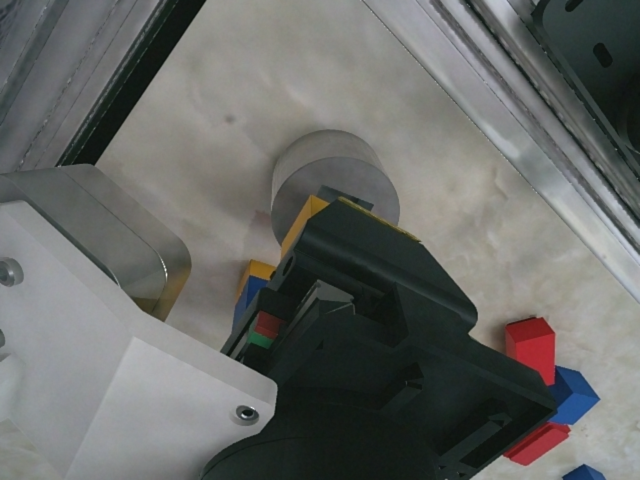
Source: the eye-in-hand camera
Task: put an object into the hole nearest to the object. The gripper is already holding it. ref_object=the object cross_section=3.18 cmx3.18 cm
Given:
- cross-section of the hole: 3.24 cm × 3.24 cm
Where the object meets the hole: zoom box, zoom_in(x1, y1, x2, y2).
zoom_in(220, 110, 410, 300)
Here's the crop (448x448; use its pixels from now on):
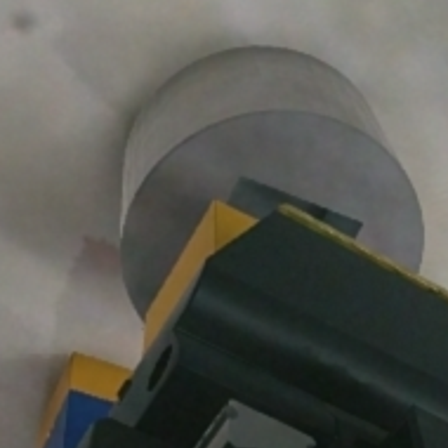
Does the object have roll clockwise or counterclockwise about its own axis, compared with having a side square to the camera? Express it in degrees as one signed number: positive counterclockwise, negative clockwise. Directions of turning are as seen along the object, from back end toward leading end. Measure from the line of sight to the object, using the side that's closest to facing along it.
-32
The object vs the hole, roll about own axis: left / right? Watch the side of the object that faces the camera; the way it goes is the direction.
Right
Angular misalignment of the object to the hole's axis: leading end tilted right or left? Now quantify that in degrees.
3° right
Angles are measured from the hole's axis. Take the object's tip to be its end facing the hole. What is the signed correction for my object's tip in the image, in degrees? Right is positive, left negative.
-3°
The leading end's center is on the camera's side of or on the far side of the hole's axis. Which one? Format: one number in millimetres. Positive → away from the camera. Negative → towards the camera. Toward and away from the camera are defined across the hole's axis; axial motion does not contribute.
-7.7
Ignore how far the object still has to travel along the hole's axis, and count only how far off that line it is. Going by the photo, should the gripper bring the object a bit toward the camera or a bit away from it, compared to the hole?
A bit away from the camera, 7.7 mm.
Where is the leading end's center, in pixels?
(244, 289)
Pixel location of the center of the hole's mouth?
(273, 256)
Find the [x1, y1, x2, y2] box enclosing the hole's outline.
[185, 175, 364, 329]
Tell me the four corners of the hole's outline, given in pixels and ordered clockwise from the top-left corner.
(240, 175), (364, 223), (304, 329), (185, 288)
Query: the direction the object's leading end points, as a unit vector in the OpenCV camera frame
[-0.02, -0.53, 0.85]
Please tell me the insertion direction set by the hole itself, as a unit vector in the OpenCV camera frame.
[-0.08, -0.52, 0.85]
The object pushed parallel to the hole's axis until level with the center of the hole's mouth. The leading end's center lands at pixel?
(235, 234)
